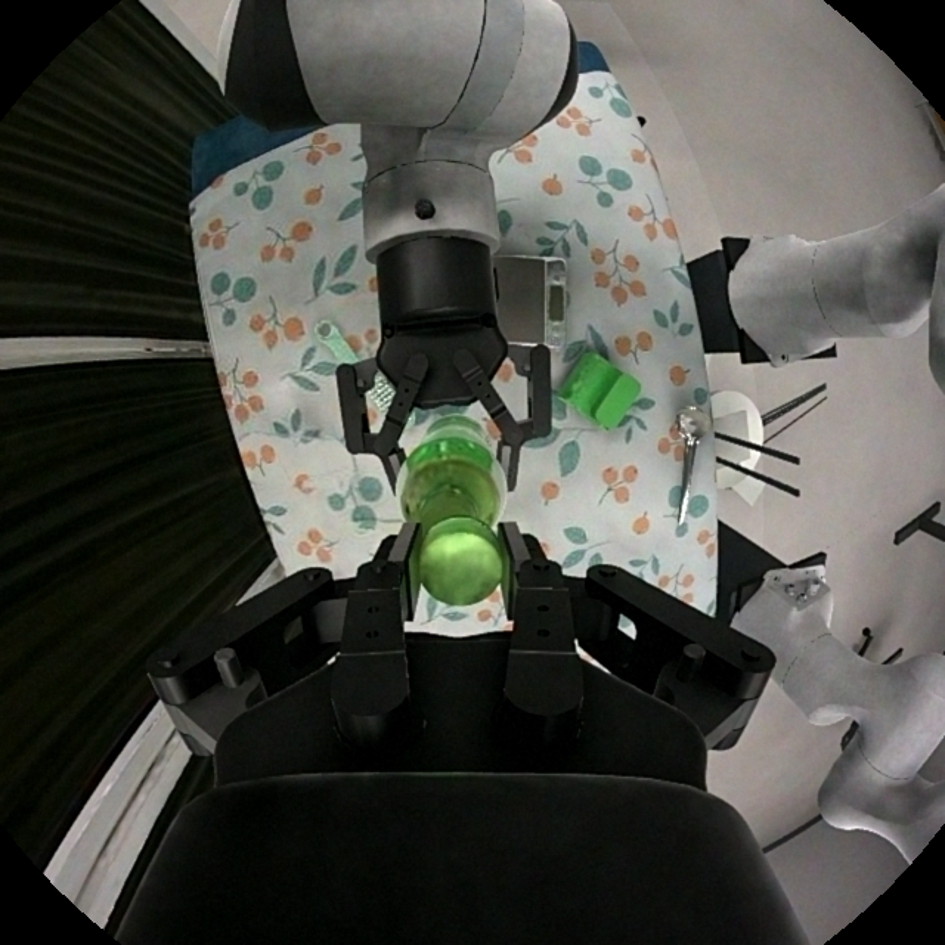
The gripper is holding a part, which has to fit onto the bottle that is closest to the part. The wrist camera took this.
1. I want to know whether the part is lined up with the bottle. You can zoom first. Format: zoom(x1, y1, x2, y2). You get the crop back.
zoom(380, 470, 530, 620)
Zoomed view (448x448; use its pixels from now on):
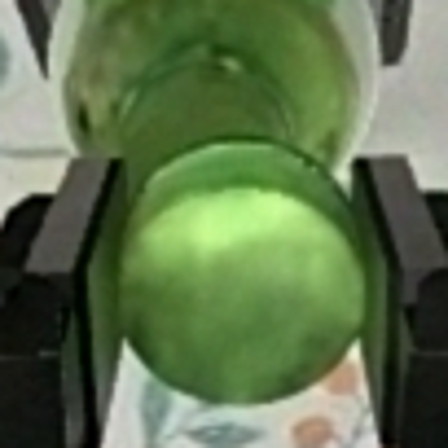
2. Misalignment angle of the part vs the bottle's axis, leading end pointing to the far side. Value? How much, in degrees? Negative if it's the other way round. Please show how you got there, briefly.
Leading end at (240, 243)
10 mm back along its center line: (240, 278)
If it were straight, that would be at (239, 278)
The difference has a component of 0.1 px to the far side
At about 7.3 px/mm, that's 0.1 / 7.3 = 0.0 mm
Its rear end leans asin(0.0 / 10) = 0° that way
Answer: 0
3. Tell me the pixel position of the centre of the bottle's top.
(202, 185)
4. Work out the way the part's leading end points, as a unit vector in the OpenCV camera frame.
[-0.03, -0.24, 0.97]
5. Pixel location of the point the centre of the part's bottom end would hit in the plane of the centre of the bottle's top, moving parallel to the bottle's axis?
(242, 186)
